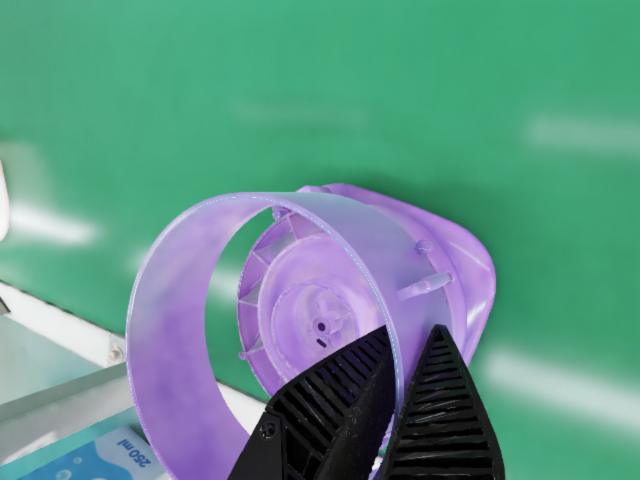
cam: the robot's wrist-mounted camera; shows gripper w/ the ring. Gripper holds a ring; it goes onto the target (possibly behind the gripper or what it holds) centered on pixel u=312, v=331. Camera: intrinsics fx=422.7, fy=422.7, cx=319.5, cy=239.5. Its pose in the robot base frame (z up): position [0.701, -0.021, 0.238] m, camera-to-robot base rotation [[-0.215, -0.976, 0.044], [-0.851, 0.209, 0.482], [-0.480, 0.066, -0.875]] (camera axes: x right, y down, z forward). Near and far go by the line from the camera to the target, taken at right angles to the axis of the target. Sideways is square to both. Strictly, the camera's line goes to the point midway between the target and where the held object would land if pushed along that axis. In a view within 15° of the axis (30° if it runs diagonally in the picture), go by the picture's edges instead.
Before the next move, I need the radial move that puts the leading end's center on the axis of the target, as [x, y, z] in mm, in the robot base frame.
[-2.3, 8.1, 0.0]
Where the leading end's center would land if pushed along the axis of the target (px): (325, 325)
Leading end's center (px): (308, 334)
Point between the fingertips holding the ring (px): (427, 327)
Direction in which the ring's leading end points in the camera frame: [0.47, 0.00, 0.88]
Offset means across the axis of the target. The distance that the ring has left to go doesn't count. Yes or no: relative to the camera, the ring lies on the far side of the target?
No
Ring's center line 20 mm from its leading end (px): (283, 343)
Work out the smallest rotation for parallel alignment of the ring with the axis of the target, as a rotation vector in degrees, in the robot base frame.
[-1, -4, 0]
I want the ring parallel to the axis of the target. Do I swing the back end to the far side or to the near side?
Far side
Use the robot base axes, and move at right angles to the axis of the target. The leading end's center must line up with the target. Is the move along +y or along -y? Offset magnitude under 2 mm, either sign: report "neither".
+y
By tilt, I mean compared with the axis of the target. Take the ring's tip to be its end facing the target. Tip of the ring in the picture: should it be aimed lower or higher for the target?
higher
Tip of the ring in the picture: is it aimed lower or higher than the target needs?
lower
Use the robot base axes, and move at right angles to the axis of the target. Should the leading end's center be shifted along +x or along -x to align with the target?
-x
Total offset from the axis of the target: 8.4 mm
